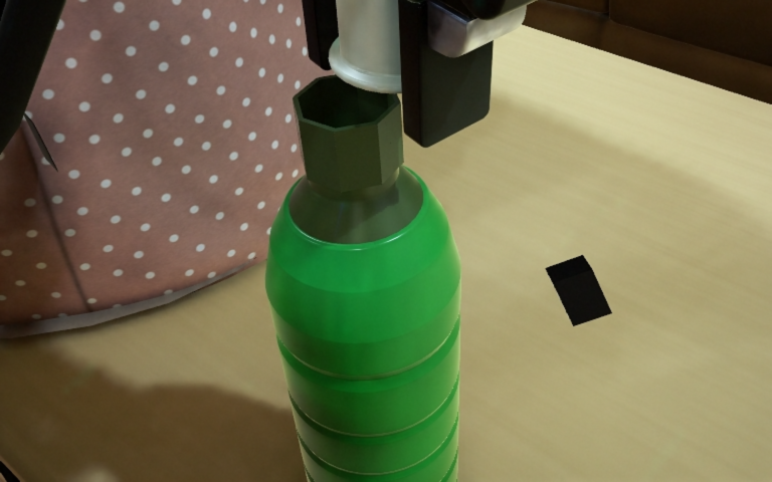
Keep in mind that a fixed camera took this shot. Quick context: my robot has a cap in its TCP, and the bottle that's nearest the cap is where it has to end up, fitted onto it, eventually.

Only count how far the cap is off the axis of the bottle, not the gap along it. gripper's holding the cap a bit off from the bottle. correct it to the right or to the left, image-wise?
to the left
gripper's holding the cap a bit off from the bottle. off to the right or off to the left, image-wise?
to the right
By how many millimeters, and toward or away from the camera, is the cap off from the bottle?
6 mm toward the camera.
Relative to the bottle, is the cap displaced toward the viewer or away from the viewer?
Toward the viewer
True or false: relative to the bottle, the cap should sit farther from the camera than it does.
True
